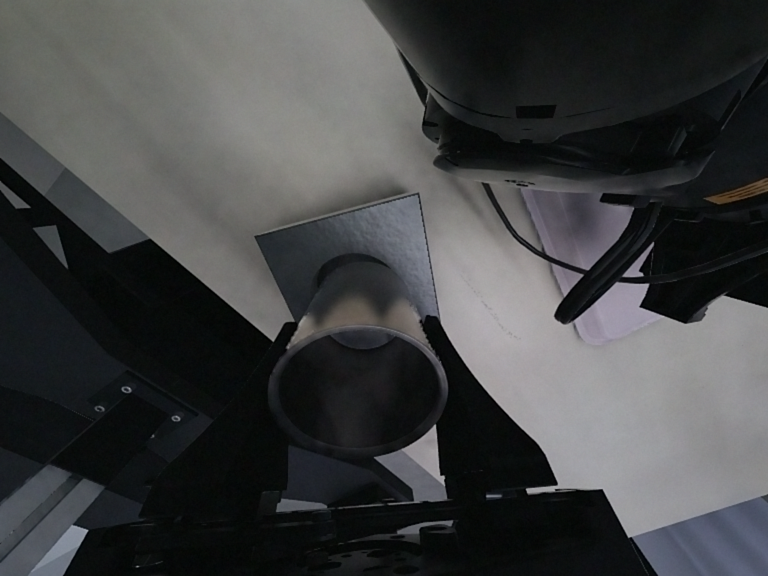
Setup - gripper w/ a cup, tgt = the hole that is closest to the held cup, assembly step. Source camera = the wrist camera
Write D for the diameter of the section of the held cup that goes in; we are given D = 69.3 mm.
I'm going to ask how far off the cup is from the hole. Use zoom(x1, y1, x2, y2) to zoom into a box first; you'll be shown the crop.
zoom(250, 200, 490, 440)
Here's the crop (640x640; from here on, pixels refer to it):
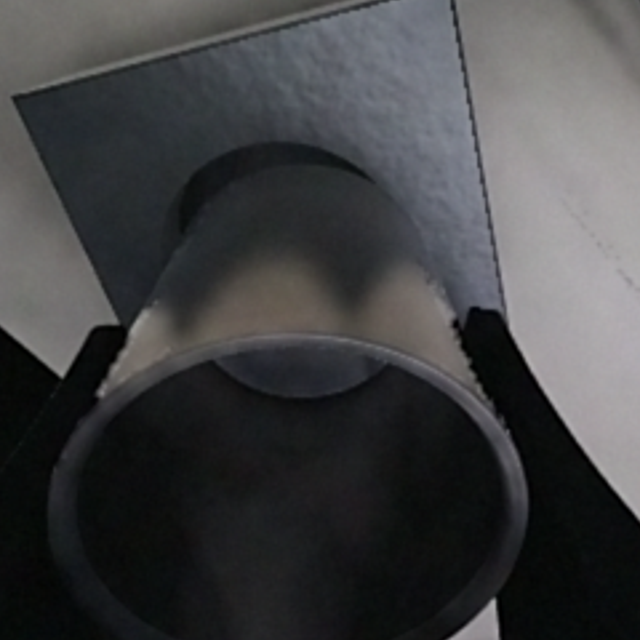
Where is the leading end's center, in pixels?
(304, 288)
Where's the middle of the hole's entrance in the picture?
(283, 260)
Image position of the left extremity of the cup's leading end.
(173, 274)
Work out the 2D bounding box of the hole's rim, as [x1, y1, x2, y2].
[161, 141, 404, 361]
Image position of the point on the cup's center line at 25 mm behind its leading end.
(302, 337)
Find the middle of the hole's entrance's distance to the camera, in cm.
17.4 cm
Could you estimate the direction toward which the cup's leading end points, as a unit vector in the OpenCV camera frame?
[-0.06, -0.38, 0.92]
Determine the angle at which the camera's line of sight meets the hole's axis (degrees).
26
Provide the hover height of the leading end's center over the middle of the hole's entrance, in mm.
14.3
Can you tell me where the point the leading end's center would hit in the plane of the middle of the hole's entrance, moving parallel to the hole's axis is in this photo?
(306, 264)
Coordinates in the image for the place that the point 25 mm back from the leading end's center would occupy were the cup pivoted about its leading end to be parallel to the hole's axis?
(299, 339)
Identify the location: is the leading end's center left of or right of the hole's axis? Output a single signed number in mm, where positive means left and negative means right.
-6.6
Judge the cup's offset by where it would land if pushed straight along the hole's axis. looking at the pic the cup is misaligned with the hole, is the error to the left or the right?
to the right
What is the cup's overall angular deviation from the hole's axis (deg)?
2
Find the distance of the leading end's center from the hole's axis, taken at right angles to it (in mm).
6.6
